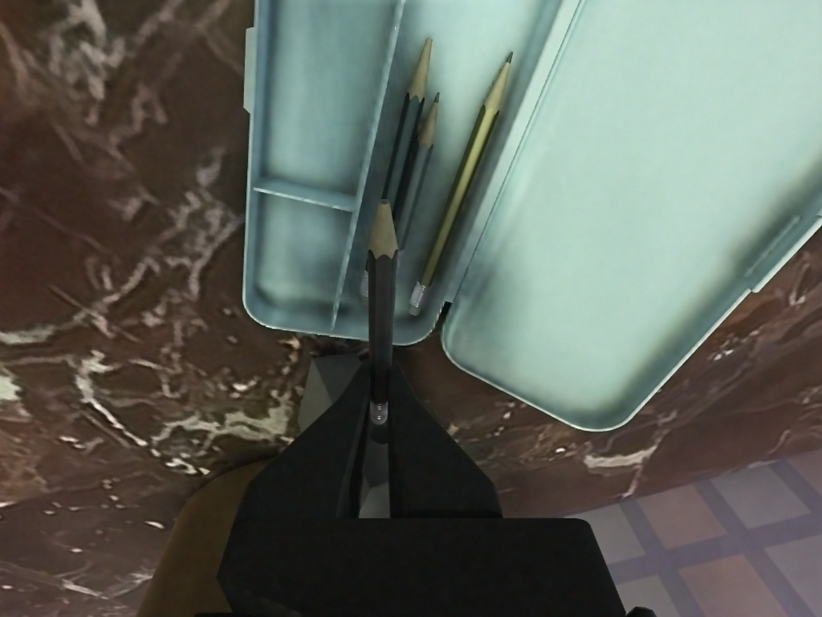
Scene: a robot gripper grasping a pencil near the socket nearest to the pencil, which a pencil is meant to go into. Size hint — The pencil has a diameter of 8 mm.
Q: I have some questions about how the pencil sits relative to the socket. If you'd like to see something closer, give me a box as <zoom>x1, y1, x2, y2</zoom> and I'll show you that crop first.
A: <zoom>340, 360, 440, 460</zoom>
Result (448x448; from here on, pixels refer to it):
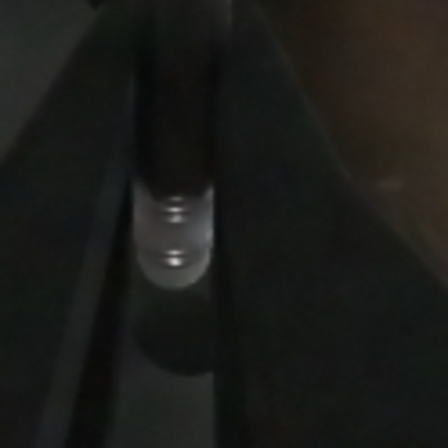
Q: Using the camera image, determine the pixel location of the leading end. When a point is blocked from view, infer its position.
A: (173, 259)
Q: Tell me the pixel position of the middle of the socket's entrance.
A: (181, 331)
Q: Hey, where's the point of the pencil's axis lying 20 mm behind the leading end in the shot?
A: (176, 152)
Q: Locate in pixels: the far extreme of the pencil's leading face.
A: (185, 228)
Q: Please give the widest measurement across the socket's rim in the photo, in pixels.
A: 102
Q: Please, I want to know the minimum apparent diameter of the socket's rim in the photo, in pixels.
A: 83
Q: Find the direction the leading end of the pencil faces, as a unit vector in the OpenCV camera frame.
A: [-0.07, 0.69, 0.72]
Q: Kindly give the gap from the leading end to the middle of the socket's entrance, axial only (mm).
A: 12.8
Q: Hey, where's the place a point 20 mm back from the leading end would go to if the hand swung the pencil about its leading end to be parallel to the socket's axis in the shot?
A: (231, 121)
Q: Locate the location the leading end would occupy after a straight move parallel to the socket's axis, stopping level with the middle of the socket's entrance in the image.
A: (141, 337)
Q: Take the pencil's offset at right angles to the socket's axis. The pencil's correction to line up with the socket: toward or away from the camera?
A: Away
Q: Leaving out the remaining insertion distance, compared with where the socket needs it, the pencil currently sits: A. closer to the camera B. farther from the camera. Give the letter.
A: A
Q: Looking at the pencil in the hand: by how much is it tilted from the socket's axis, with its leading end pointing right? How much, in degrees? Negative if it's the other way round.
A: 10
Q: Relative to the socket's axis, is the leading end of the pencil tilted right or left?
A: right
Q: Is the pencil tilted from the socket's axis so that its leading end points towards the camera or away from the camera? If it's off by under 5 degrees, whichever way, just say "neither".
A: away
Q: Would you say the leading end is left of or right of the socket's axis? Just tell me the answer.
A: left
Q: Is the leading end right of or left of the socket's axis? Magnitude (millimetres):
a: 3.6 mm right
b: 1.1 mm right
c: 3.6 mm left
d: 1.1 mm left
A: c
